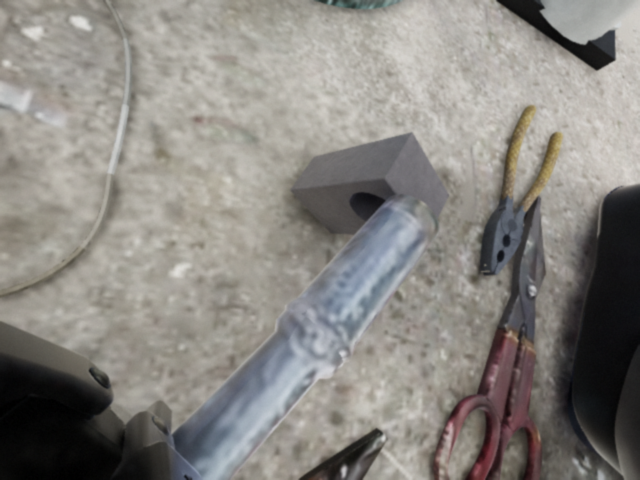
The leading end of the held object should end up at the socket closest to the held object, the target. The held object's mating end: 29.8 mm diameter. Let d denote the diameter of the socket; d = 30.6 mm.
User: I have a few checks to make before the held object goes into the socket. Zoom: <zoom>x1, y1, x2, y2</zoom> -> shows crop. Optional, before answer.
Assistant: <zoom>260, 140, 600, 480</zoom>
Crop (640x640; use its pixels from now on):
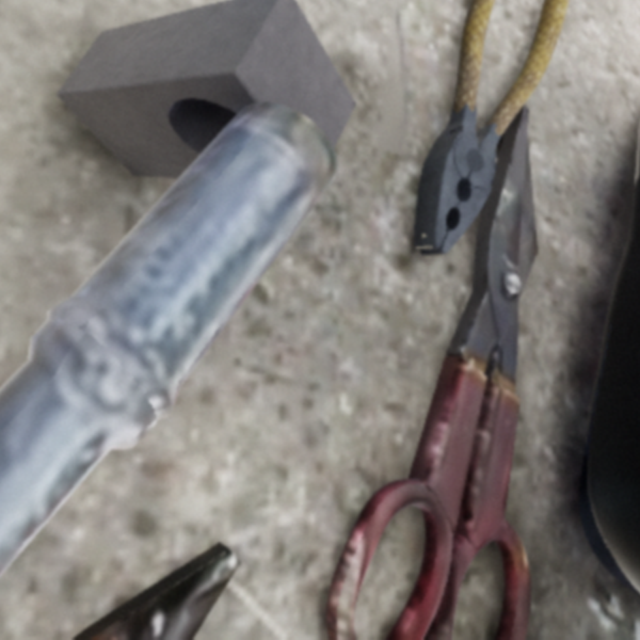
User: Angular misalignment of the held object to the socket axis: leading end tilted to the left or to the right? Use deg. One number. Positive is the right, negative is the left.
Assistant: 9
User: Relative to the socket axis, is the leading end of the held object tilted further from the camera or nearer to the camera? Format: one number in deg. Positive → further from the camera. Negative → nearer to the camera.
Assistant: 8
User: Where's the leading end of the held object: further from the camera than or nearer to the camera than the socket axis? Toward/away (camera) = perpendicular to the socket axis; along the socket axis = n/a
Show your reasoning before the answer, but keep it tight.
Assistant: Leading end at (282, 148), socket at (215, 134)
Gap along the axis ≈ 3.8 mm
Pushed straight in, it lands at (288, 137)
Its miss has a component of 30.7 px nearer to the camera
Scale that way ≈ 1.89 px/mm
Offset = 30.7 / 1.89 = 16.2 mm
Answer: nearer
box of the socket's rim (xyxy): [168, 98, 264, 167]
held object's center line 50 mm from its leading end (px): (170, 287)
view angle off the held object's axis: 51°
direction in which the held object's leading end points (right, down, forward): [0.62, -0.65, 0.44]
